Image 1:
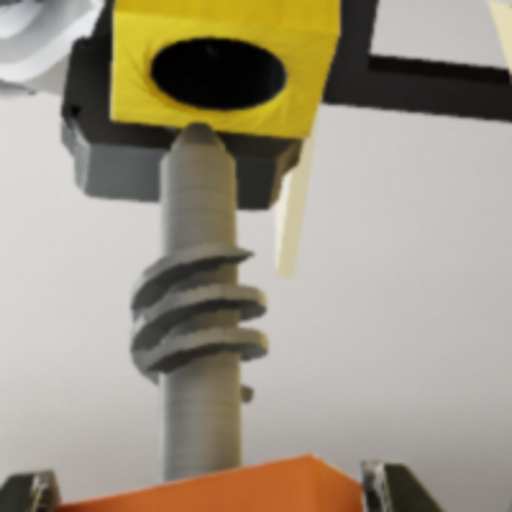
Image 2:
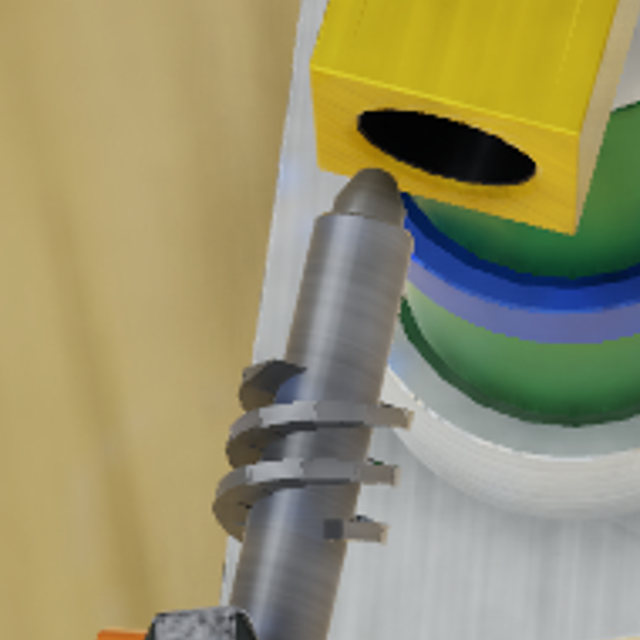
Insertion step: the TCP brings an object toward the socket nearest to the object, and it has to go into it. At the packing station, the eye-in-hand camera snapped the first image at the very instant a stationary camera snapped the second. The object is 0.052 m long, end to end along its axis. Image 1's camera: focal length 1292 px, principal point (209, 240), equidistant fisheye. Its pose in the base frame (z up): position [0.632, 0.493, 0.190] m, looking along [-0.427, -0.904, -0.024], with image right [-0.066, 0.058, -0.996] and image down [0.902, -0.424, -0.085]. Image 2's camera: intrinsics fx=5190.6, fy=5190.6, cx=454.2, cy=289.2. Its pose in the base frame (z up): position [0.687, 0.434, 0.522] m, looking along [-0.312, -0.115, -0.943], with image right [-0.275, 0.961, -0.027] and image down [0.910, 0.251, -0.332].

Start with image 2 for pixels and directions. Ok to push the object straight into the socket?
Not yet. Tilt the object's rear end 4 degrees left and 3 degrees toward the camera, pivoting on its leading end. Shift the object 4.0 mm right. Then guide it straight in.
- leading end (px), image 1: (197, 127)
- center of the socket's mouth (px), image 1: (217, 79)
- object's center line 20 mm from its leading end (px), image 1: (199, 316)
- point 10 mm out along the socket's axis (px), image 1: (211, 172)
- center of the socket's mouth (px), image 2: (444, 152)
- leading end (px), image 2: (377, 171)
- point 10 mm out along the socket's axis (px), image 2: (404, 284)
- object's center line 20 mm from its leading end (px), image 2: (315, 450)
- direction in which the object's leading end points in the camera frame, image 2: [0.21, -0.95, 0.25]
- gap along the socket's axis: 3.1 mm
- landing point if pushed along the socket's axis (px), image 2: (390, 131)
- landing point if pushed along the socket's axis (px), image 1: (199, 99)
